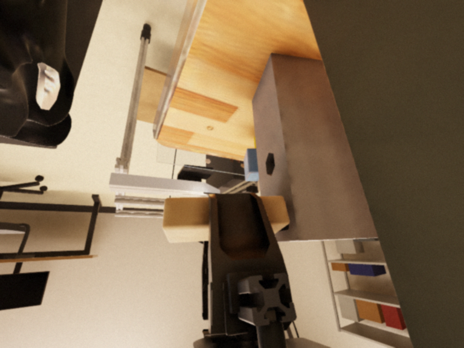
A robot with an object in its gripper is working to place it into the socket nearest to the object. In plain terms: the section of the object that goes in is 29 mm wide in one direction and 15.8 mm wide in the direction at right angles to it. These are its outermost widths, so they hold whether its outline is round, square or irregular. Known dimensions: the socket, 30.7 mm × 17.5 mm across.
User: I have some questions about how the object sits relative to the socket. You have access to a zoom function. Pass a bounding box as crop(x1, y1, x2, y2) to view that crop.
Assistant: crop(110, 100, 340, 330)
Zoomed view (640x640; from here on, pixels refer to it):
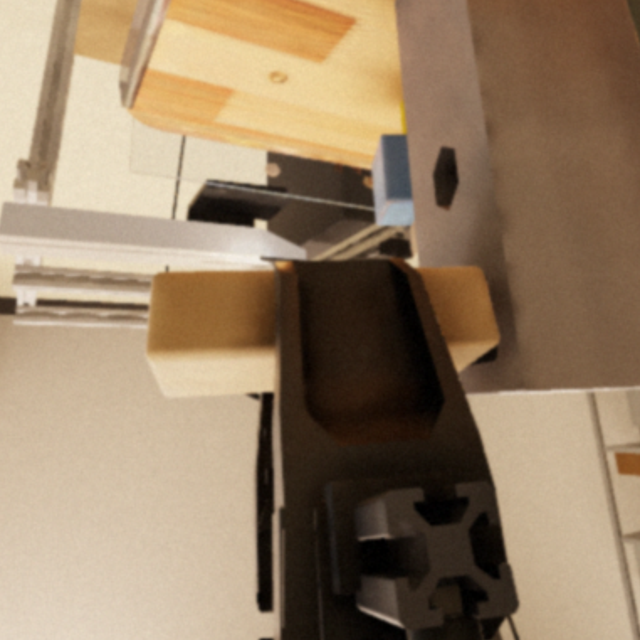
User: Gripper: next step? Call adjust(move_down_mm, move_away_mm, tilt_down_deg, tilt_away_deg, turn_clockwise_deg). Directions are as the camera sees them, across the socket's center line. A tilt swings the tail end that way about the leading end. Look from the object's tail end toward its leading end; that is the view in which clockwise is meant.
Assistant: adjust(-0.4, 8.6, -1, 0, 11)
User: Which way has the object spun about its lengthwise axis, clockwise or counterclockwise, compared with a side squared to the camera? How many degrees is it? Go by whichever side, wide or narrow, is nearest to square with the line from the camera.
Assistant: counterclockwise, 18°
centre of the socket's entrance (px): (462, 325)
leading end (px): (466, 327)
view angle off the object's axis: 66°
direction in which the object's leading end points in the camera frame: [0.98, 0.01, 0.19]
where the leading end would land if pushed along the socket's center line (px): (478, 327)
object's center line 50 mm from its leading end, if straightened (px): (220, 331)
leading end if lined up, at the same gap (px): (450, 325)
